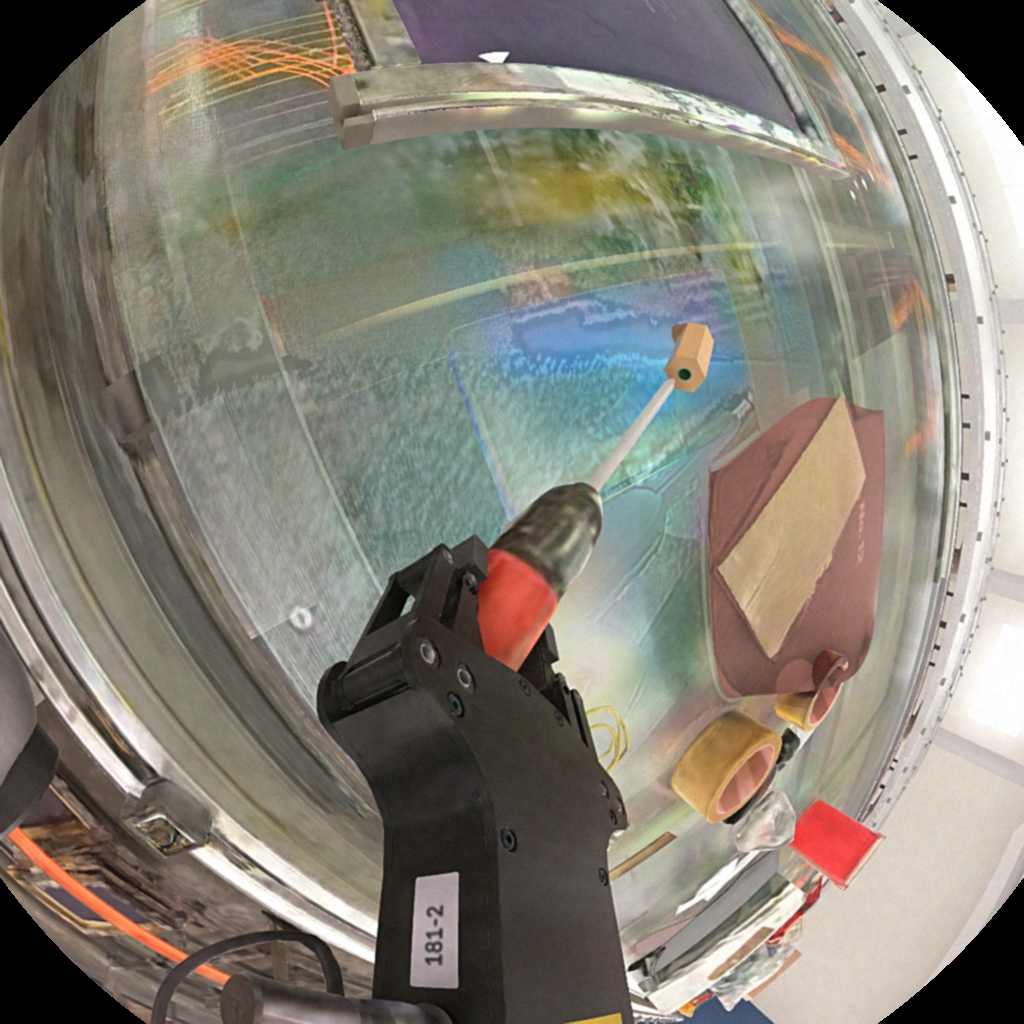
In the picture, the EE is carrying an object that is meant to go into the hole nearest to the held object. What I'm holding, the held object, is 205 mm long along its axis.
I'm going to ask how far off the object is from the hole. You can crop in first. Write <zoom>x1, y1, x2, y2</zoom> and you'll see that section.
<zoom>620, 330, 720, 430</zoom>
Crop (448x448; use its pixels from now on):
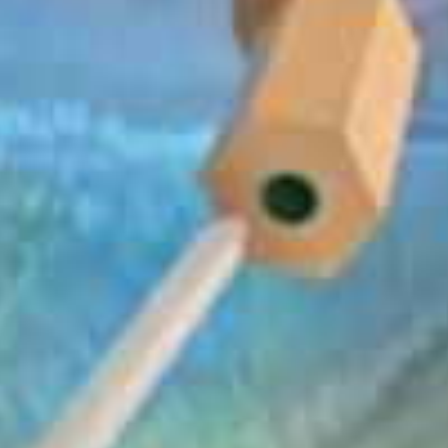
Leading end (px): [238, 222]
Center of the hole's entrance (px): [289, 198]
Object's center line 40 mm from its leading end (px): [106, 405]
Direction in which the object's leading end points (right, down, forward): [0.59, -0.68, 0.45]
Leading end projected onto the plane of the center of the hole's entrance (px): [241, 214]
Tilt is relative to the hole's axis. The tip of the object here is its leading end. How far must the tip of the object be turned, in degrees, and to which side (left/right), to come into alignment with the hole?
9 degrees, left
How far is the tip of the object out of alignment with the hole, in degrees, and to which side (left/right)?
9 degrees, right
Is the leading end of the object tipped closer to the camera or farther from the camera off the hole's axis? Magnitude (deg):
Closer, 7°
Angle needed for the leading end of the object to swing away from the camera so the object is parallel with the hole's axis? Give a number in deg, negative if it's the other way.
7
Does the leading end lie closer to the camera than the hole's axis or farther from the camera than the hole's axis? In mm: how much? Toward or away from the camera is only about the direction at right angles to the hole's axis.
Farther, 4.4 mm
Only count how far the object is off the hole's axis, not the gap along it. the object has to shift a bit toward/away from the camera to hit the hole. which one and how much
toward, 4.4 mm
